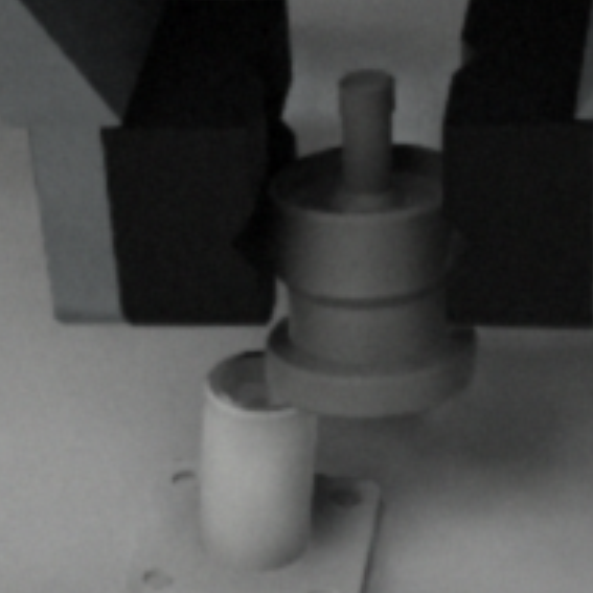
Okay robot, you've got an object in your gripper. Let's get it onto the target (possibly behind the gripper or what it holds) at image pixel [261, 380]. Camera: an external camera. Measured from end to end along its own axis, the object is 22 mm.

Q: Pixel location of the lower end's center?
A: (371, 376)

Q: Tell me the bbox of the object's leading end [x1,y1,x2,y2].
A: [266, 332, 478, 423]

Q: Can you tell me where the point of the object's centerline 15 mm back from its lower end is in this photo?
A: (368, 177)

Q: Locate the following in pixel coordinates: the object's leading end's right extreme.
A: (478, 372)

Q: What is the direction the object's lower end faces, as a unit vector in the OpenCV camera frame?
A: [0.14, 0.84, 0.52]

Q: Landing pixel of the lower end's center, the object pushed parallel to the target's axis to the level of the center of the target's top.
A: (367, 420)

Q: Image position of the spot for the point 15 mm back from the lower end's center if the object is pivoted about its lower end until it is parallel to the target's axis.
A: (385, 194)

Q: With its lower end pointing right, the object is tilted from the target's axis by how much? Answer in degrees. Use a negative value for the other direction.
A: 5

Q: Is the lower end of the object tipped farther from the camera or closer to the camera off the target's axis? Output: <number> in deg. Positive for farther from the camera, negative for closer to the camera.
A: -10

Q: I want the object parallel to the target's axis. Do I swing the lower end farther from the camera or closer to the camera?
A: Farther

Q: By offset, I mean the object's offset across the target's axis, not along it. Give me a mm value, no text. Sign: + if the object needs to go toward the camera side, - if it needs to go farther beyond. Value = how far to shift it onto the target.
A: -4.3

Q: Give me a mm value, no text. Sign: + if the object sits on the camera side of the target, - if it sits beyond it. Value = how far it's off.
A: 4.3

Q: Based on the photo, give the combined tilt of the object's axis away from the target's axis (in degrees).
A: 11
